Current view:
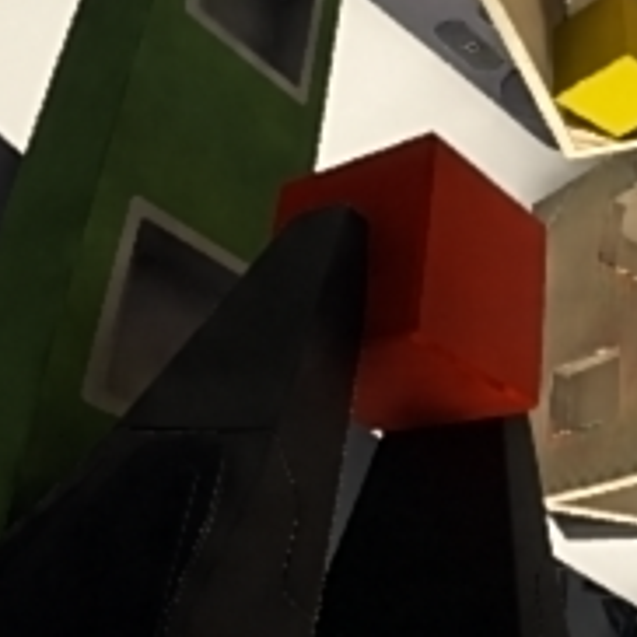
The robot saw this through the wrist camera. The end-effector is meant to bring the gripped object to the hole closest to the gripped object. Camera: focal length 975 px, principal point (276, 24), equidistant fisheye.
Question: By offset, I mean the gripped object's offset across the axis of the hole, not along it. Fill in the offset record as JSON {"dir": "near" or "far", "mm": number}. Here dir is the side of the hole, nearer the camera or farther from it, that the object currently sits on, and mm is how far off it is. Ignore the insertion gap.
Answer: {"dir": "far", "mm": 2}
